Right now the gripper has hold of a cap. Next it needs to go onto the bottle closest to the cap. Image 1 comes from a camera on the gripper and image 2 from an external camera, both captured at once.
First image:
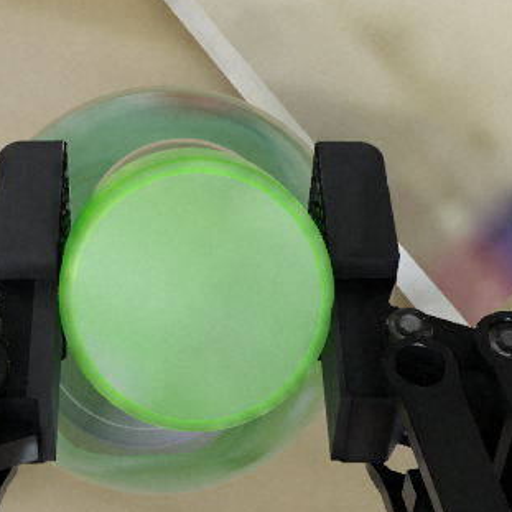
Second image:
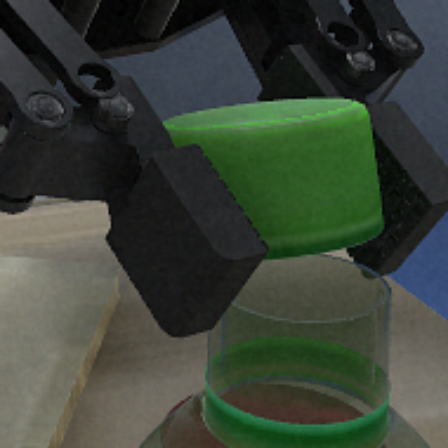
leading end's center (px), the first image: (190, 274)
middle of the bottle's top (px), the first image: (183, 236)
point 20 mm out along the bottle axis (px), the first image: (189, 208)
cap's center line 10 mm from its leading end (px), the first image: (191, 285)
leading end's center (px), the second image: (273, 237)
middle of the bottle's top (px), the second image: (300, 286)
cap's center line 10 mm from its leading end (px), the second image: (266, 167)
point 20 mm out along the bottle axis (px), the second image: (310, 150)
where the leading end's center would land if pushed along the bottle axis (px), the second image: (270, 274)
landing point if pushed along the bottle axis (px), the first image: (188, 280)

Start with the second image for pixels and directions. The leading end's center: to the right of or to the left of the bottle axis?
left

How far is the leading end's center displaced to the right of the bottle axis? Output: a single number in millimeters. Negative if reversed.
-4.2

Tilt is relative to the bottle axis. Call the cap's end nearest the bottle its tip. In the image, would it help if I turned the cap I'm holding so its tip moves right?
No

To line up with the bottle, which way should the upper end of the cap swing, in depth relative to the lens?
Toward the lens

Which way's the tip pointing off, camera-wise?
Toward the camera.

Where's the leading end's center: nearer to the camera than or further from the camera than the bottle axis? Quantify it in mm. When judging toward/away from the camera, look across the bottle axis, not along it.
further, 3.5 mm

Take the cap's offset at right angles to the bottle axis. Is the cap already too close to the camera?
No

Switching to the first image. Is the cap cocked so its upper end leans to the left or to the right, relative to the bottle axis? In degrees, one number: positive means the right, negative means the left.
-1

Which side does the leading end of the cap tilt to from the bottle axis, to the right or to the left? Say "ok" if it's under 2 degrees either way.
ok
